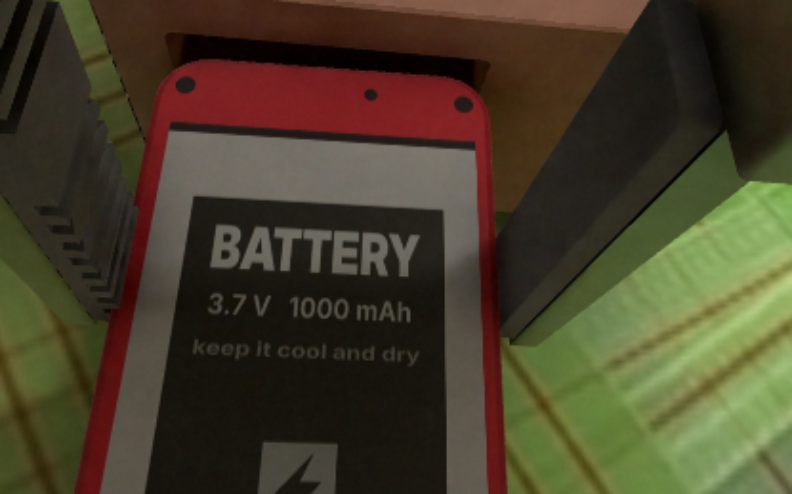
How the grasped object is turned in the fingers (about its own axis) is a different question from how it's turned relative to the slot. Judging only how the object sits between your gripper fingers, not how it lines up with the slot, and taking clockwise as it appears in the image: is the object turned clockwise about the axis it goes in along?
No
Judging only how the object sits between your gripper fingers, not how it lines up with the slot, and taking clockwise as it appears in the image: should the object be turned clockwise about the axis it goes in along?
Yes
